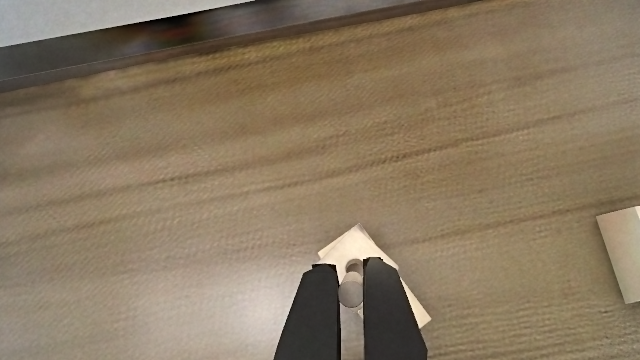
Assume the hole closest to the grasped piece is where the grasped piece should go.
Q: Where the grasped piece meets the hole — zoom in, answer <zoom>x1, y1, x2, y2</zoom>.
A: <zoom>300, 230, 400, 330</zoom>
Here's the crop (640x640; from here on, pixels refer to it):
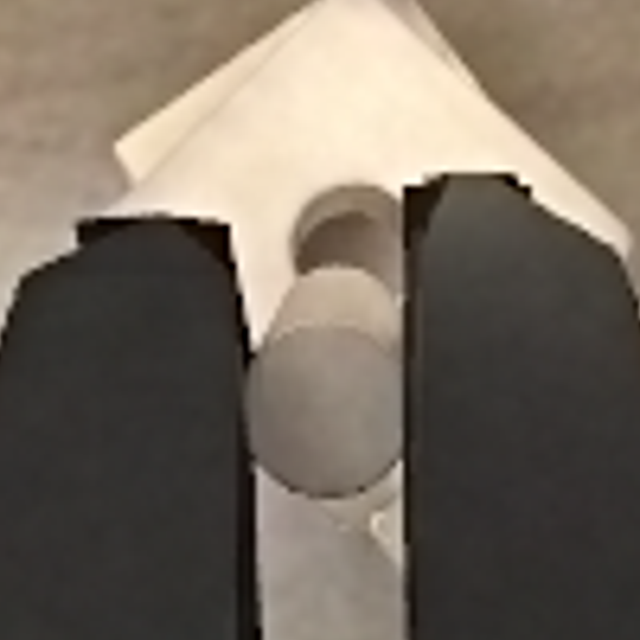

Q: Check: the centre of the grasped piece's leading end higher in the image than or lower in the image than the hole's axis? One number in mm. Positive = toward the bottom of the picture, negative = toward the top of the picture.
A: 6.4

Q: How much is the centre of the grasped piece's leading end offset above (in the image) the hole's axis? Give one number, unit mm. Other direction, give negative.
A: -6.4

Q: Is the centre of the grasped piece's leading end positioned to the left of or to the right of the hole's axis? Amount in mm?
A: 1.5 mm left

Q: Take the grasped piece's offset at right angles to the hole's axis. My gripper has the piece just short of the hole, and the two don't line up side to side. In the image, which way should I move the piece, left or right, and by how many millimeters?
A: Right, 1.5 mm

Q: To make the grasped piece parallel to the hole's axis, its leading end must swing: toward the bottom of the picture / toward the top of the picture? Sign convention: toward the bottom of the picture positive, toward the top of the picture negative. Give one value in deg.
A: 9

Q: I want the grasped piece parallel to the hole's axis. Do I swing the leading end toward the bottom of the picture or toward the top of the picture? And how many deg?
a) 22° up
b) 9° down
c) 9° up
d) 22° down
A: b

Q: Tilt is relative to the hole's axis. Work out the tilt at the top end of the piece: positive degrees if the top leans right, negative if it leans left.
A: -2°

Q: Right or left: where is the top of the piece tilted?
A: left
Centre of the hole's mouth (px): (356, 247)
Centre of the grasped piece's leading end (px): (338, 332)
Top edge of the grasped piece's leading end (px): (336, 265)
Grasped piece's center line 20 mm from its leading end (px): (333, 359)
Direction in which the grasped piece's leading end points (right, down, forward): [0.10, 0.17, 0.98]
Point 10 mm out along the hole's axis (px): (358, 232)
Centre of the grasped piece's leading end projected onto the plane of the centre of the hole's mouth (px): (337, 337)
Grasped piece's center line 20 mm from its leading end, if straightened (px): (342, 308)
